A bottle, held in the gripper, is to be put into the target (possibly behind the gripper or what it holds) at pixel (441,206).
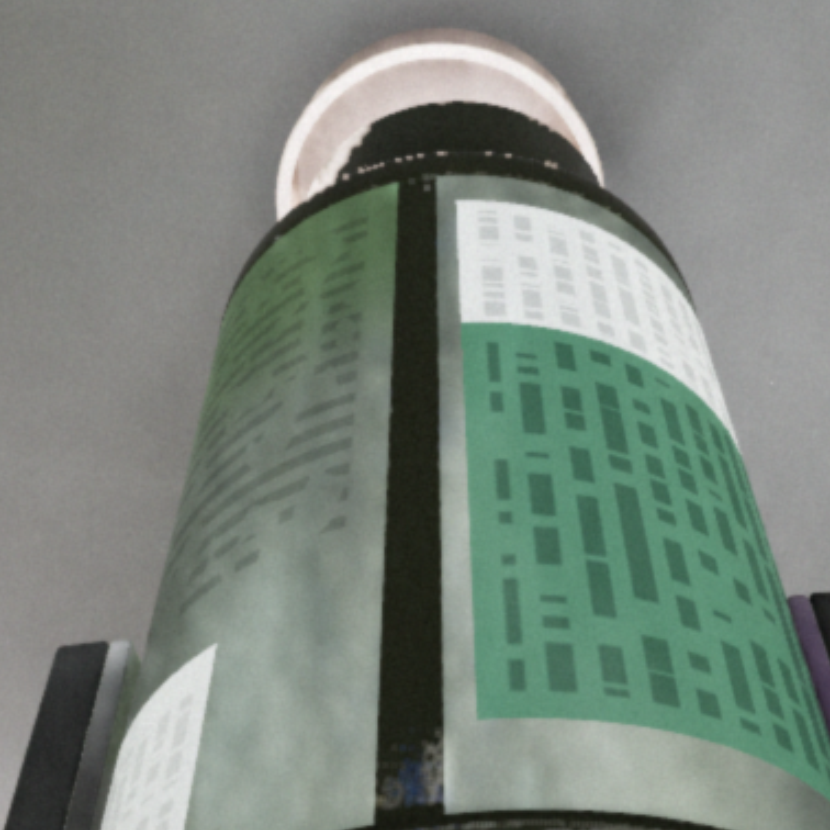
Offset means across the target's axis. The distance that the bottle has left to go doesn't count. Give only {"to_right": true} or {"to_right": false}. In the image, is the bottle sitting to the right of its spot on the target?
{"to_right": true}
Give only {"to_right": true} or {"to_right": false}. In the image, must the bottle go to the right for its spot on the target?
{"to_right": false}
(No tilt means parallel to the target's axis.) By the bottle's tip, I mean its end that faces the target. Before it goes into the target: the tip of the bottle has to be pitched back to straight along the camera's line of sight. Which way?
Away from the lens
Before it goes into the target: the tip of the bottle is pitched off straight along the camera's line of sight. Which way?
Toward the lens
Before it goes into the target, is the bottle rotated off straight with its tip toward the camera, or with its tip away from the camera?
It's rotated with its tip toward the camera.
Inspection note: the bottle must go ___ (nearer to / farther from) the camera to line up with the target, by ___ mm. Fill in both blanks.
Nearer to, 2.0 mm
